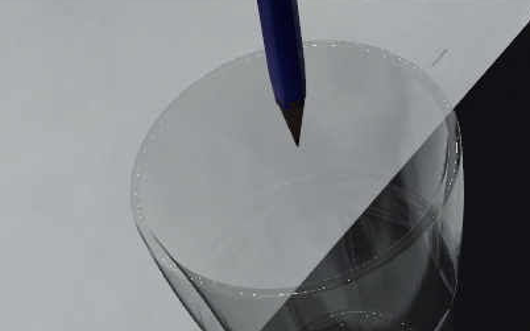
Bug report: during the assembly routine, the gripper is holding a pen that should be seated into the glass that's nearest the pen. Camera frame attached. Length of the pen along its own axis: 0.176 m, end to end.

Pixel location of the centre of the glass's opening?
(287, 155)
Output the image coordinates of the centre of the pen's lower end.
(297, 146)
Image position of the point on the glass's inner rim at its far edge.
(258, 54)
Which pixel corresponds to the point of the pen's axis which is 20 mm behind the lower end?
(288, 81)
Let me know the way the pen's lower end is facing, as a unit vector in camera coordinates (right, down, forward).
[0.19, 0.61, 0.77]
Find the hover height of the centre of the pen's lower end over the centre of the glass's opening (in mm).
1.8
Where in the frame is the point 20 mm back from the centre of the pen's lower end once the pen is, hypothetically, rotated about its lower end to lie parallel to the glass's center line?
(280, 84)
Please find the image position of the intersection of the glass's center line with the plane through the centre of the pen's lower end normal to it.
(286, 150)
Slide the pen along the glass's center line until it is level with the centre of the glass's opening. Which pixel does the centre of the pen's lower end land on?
(299, 151)
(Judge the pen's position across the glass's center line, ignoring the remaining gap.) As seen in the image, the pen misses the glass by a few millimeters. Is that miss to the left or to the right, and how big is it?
To the right, 2.9 mm
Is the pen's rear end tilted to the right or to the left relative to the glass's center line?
right
